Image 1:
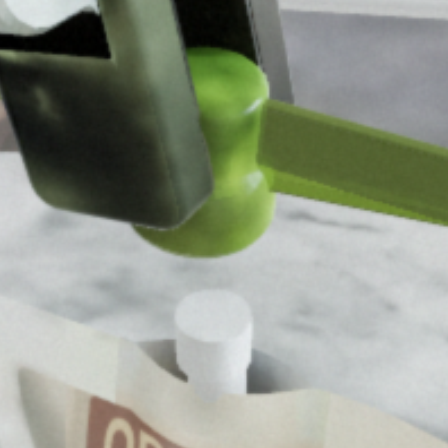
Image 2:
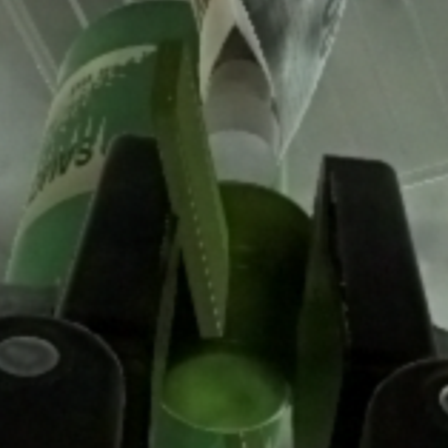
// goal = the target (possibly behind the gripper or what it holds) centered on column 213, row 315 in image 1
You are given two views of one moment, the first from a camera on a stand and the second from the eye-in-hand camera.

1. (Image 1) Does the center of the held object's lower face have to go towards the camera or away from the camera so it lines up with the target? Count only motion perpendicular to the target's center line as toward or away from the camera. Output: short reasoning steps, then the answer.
Image 1: leading end at x=196, y=217, target at x=213, y=315
Image 2: leading end at x=232, y=233, target at x=232, y=166
Let g be the gap along the axis, d the offset away from image 1's camera, and s the offset to the right in image 1
s ≈ -1.9 mm
In image 1 it looks 11.6 mm out along the axis: 0.72 g + 0.69 d + 0.01 s = 11.6
In image 2 it looks 6.6 mm out along the axis: 0.59 g - 0.41 d + 0.69 s = 6.6
Solving: g = 14.6 mm, d = 1.7 mm
Answer: Towards
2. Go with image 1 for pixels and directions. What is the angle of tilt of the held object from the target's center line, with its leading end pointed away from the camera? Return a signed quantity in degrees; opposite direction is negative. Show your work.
Leading end at x=196, y=217
20 mm back along its center line: x=208, y=80
If it were straight, that would be at x=194, y=74
The difference has a component of 5.6 px towards the camera
At about 5.01 px/mm, that's 5.6 / 5.01 = 1.1 mm
Its rear end leans asin(1.1 / 20) = 3° that way, so its leading end points away from the camera
Answer: 3
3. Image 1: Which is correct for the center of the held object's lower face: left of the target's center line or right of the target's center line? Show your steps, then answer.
Leading end at x=196, y=217, target at x=213, y=315
Gap along the axis ≈ 14.6 mm
Pushed straight on, it lands at x=198, y=306
Its miss has a component of 15.0 px left
Scale that way ≈ 7.85 px/mm
Offset = 15.0 / 7.85 = 1.9 mm
Answer: Left
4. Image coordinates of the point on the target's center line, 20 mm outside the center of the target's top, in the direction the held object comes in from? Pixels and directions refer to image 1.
x=212, y=189
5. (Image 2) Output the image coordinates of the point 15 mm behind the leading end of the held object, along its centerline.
x=224, y=347
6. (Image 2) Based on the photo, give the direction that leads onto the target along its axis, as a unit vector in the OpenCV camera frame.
[0.06, -0.65, 0.76]
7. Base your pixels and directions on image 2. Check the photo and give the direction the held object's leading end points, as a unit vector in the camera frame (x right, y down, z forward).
[0.07, -0.71, 0.70]
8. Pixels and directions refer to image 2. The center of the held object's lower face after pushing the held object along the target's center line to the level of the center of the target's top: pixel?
x=237, y=148
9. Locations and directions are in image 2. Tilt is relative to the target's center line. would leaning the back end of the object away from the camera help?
no
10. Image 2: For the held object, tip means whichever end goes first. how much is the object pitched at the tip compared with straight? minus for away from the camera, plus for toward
+5°
